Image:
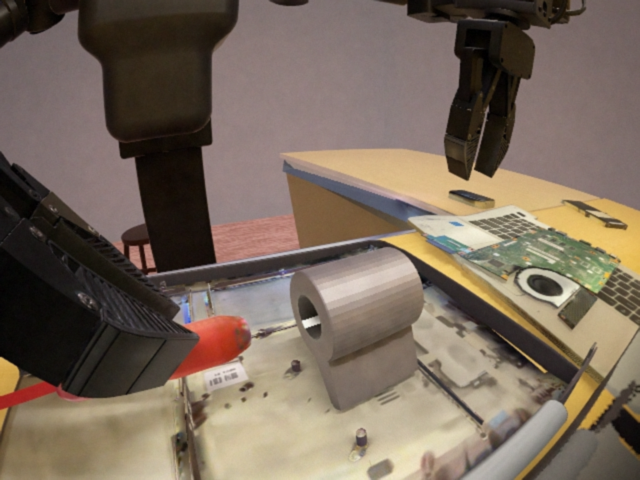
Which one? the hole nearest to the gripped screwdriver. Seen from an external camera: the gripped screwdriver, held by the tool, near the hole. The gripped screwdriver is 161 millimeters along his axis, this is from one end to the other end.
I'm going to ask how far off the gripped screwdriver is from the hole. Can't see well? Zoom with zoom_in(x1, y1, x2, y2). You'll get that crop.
zoom_in(150, 210, 360, 420)
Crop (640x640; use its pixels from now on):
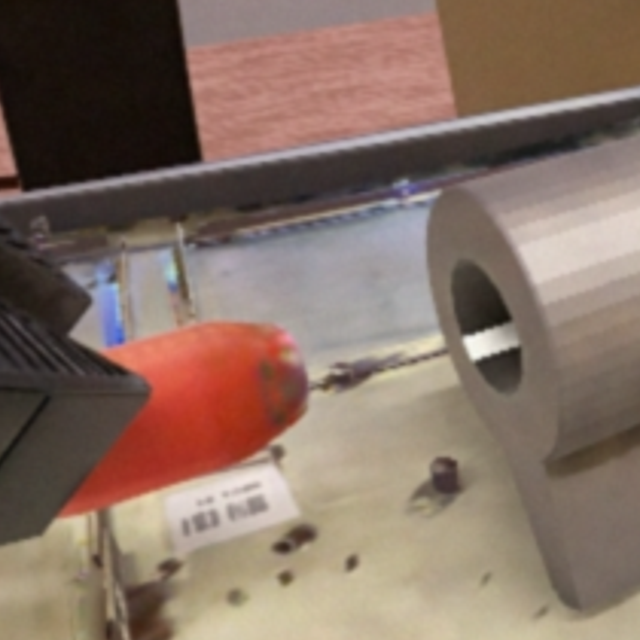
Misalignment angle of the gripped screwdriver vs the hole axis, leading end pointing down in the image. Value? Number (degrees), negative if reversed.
-4
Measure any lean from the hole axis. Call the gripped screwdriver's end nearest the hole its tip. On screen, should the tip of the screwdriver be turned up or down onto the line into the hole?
down
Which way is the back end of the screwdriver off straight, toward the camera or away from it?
Toward the camera, by 11°.
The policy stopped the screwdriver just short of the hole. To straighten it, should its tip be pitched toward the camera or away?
Its tip should be pitched toward the camera.
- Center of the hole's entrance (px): (484, 328)
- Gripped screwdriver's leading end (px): (294, 363)
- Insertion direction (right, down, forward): [0.88, -0.20, 0.44]
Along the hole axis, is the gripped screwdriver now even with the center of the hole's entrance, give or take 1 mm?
No
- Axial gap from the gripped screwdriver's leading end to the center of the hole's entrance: 30.6 mm
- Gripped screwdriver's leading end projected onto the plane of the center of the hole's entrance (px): (478, 307)
